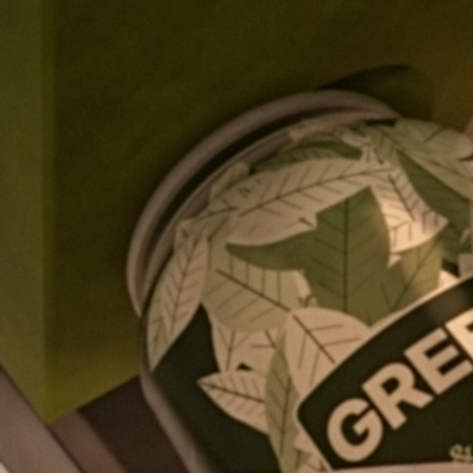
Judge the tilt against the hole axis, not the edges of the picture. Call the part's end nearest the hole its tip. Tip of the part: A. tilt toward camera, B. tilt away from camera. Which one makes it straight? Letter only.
A

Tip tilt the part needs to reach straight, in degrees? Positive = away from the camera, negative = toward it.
-19°

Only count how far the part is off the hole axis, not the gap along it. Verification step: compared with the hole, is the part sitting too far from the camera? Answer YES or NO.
NO

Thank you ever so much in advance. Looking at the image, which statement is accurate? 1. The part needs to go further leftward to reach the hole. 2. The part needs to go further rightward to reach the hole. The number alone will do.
2
